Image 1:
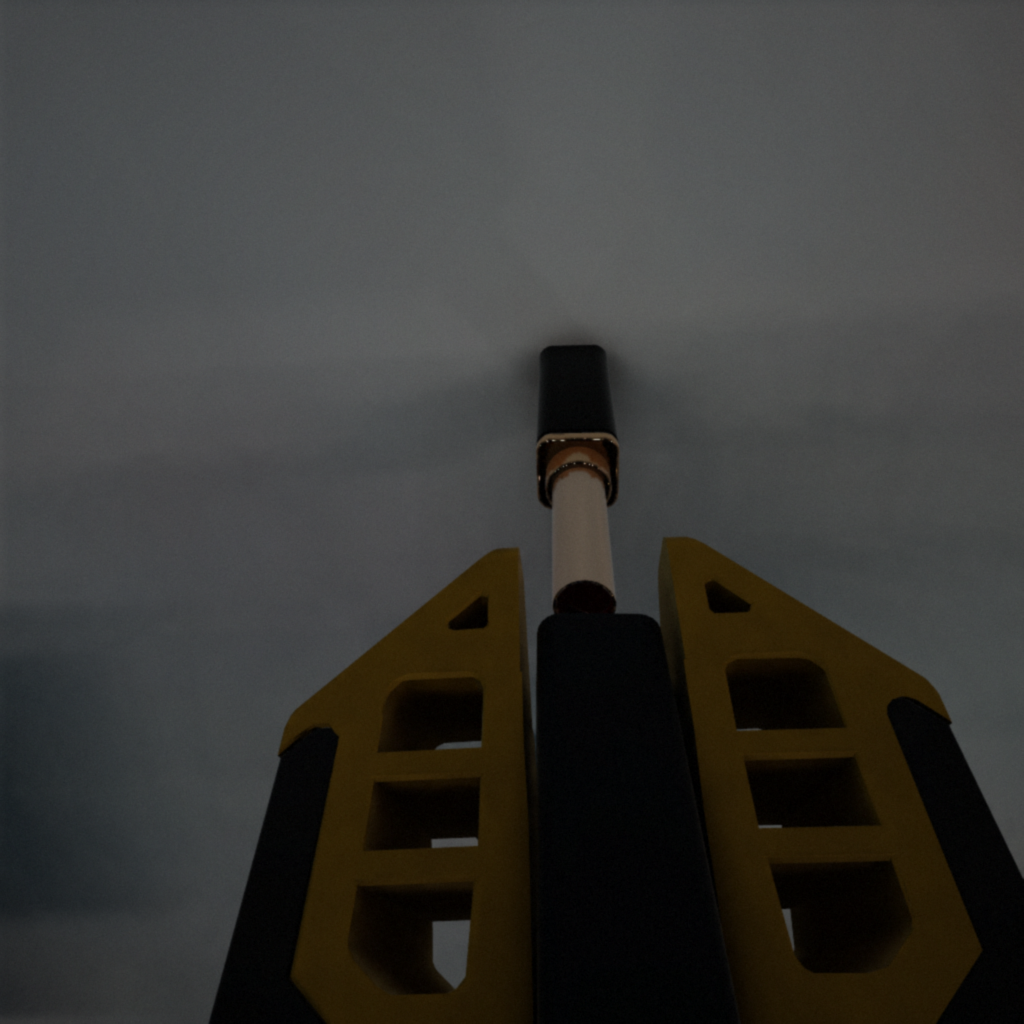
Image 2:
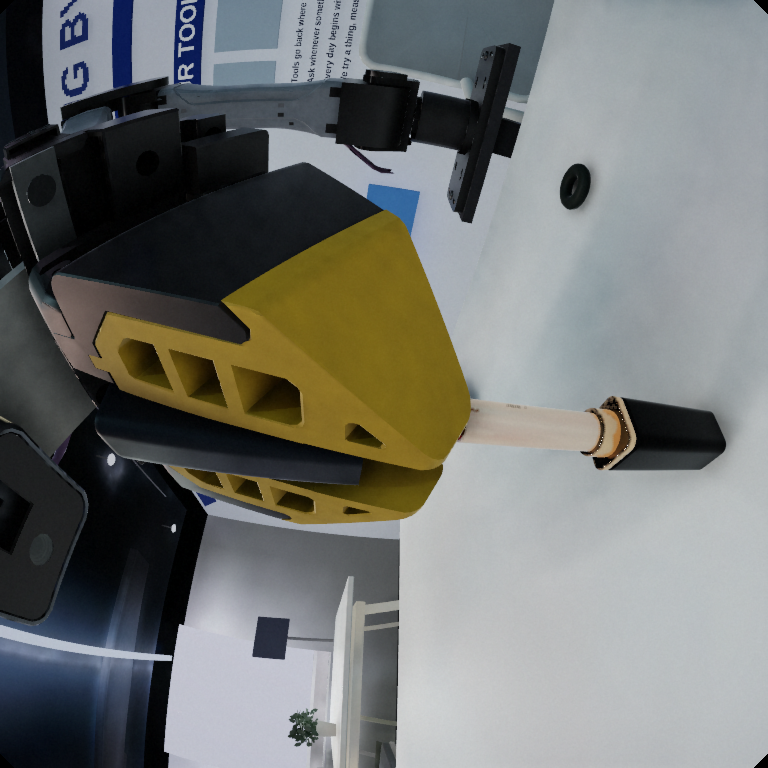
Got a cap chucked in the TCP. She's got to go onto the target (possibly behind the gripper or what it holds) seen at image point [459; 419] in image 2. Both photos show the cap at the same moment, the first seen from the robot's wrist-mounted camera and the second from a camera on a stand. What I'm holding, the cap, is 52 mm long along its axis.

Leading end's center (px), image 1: (597, 663)
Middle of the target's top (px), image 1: (584, 606)
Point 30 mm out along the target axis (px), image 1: (592, 765)
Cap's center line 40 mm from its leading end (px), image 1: (626, 966)
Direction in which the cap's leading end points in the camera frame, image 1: [0.02, -0.49, 0.87]
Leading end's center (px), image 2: (361, 439)
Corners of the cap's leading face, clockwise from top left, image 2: (365, 384), (363, 458), (357, 489), (359, 425)
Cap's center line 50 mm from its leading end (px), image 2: (125, 415)
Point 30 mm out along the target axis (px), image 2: (310, 403)
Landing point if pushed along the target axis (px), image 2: (460, 448)
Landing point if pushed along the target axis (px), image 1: (591, 570)

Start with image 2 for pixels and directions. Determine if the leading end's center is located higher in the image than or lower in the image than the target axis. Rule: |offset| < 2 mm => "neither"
Lower

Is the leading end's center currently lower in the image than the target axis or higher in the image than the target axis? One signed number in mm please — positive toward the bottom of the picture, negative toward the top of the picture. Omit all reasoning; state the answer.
5.8

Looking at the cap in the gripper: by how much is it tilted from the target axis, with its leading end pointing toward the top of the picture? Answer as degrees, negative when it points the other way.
3

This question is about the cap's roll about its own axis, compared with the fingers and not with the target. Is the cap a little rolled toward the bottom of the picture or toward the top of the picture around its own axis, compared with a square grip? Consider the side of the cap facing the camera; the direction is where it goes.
Down

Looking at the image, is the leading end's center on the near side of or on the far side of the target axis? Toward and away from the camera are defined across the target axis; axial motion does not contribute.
Near side

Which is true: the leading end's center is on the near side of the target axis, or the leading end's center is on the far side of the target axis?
Near side
